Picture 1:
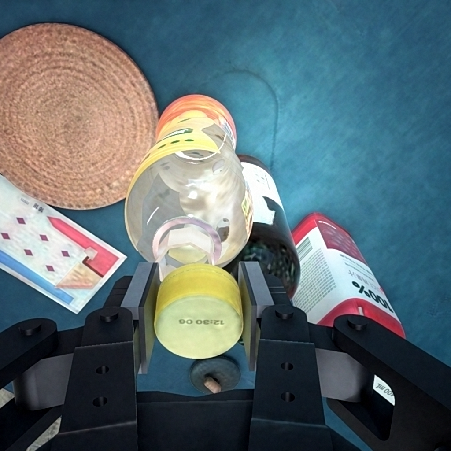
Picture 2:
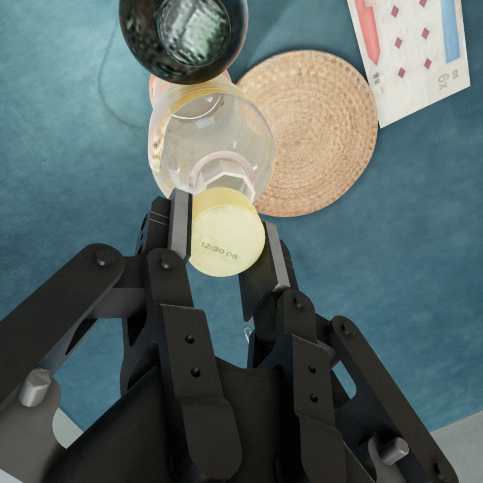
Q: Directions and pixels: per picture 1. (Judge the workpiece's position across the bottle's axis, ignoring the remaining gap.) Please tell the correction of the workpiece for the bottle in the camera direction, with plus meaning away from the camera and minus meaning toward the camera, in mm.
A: +3 mm

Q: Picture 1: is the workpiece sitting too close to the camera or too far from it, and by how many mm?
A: too close to the camera, 3 mm

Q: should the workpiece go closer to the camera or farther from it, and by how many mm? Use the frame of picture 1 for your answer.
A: farther from the camera, 3 mm

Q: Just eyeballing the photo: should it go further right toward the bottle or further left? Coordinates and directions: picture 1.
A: It should go further left.

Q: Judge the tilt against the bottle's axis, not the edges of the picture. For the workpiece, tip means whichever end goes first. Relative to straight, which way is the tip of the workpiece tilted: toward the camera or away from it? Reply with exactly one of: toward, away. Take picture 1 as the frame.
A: toward
